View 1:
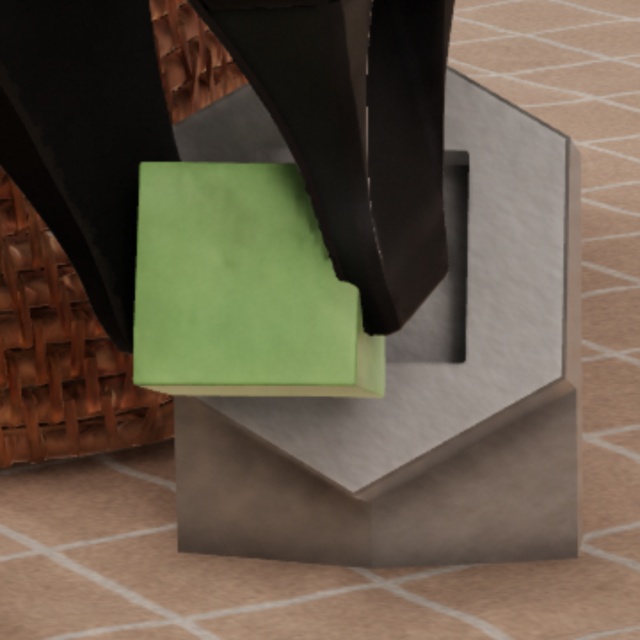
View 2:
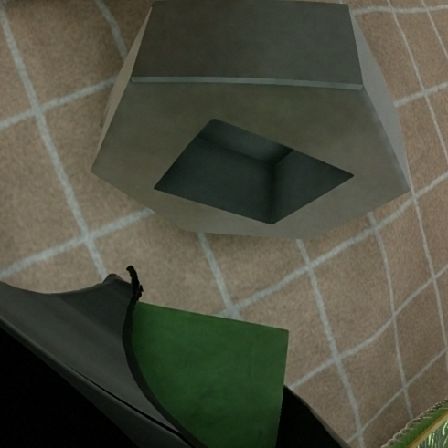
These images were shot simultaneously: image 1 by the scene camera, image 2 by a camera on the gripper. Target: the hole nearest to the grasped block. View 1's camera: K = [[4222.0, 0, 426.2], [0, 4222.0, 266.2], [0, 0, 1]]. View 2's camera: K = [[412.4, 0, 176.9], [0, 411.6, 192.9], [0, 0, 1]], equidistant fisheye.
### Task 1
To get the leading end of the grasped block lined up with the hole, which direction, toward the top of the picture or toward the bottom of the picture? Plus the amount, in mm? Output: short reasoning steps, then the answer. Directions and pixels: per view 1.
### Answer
Leading end at (279, 291), hole at (358, 255)
Gap along the axis ≈ 33.5 mm
Pushed straight in, it lands at (308, 309)
Its miss has a component of 53.8 px toward the bottom of the picture
Scale that way ≈ 5.96 px/mm
Offset = 53.8 / 5.96 = 9.0 mm
Answer: 9.0 mm up
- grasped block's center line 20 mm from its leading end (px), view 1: (260, 279)
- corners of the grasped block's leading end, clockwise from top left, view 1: (173, 184), (389, 185), (385, 398), (169, 396)
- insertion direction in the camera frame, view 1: [0.11, 0.10, 0.99]
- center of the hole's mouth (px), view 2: (247, 182)
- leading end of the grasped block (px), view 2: (181, 320)
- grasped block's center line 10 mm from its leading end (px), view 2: (174, 364)
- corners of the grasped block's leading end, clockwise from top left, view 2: (92, 311), (123, 291), (291, 325), (217, 337)
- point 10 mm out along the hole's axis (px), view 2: (244, 220)
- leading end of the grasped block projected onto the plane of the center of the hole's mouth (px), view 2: (200, 186)
